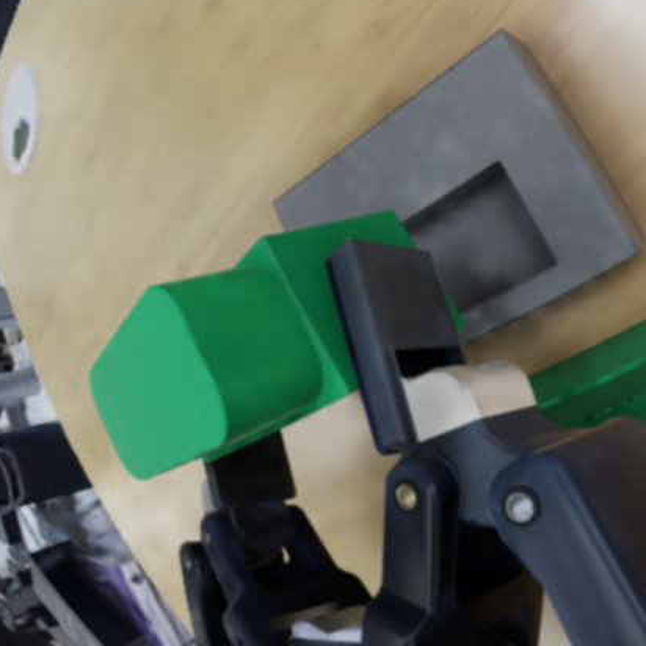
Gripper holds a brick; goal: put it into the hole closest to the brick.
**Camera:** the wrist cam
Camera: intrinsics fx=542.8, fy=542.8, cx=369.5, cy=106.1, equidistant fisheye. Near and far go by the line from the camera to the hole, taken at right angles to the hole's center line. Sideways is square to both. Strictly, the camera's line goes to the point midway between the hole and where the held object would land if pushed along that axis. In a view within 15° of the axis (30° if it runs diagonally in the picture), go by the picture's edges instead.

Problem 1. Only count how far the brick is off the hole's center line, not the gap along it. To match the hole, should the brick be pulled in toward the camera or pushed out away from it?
Pulled in

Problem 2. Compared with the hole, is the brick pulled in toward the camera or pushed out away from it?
Pushed out

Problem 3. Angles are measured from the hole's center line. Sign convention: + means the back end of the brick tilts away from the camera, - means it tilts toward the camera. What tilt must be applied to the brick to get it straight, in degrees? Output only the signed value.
-8

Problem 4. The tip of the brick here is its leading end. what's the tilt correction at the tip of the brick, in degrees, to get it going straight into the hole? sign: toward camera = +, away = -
-8°

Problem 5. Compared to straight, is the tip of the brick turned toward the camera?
Yes

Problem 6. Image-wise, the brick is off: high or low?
Low

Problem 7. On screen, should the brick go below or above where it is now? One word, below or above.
above

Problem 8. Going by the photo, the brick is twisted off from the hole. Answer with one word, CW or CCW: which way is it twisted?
CCW

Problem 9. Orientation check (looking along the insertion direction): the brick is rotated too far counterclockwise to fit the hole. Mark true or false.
True

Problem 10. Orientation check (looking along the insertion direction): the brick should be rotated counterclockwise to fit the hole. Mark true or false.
False
